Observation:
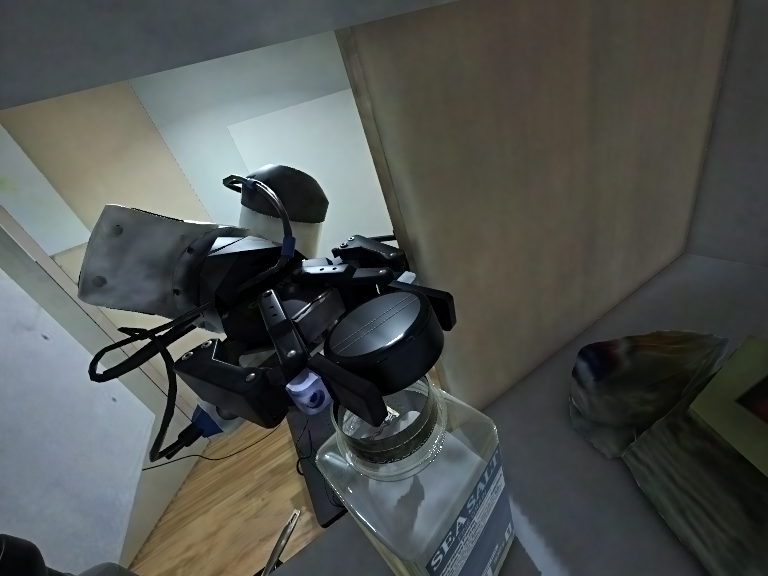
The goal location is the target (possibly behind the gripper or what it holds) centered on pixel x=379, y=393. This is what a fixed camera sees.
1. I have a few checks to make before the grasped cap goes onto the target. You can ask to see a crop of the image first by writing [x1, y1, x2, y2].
[280, 230, 530, 480]
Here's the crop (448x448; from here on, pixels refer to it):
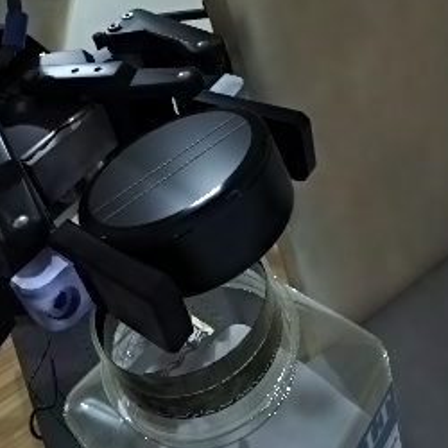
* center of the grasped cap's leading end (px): (200, 221)
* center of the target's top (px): (178, 292)
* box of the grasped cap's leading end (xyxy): [112, 159, 295, 302]
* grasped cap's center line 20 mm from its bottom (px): (169, 164)
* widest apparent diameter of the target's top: 194 px
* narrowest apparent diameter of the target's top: 146 px
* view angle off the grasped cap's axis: 56°
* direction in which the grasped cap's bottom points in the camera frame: [0.42, 0.82, 0.38]
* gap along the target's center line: 7 mm
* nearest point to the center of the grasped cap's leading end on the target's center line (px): (170, 273)

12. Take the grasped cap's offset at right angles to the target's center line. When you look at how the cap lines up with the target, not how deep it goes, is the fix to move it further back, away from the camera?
No

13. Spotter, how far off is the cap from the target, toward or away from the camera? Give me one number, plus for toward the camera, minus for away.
-13 mm

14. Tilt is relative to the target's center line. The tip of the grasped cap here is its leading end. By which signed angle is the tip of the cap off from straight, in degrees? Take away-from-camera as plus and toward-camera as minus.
-7°

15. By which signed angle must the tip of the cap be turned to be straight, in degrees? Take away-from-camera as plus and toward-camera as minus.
+7°

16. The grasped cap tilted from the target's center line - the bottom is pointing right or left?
right

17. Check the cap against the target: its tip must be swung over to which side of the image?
Left
